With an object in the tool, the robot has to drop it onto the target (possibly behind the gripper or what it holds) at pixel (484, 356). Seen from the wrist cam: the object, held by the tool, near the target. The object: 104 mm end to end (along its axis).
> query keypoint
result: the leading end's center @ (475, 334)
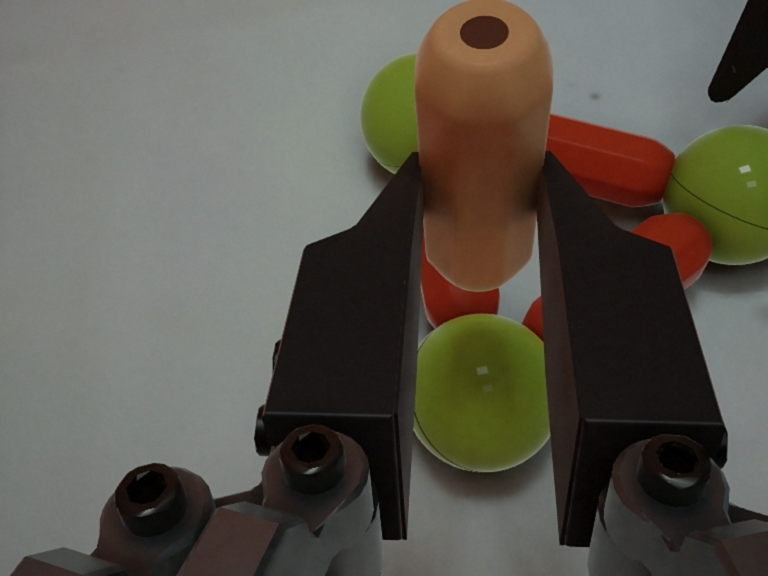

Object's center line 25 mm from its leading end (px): (477, 266)
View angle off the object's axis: 29°
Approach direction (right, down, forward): [0.07, 0.53, 0.85]
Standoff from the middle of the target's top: 2.4 mm
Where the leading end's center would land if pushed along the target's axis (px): (475, 340)
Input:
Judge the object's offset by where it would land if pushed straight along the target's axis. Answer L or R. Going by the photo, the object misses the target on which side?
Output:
L
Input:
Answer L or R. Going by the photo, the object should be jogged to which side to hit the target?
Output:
R
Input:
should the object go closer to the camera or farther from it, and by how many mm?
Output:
closer to the camera, 3.5 mm
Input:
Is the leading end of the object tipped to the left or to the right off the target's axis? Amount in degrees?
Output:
Right, 1°
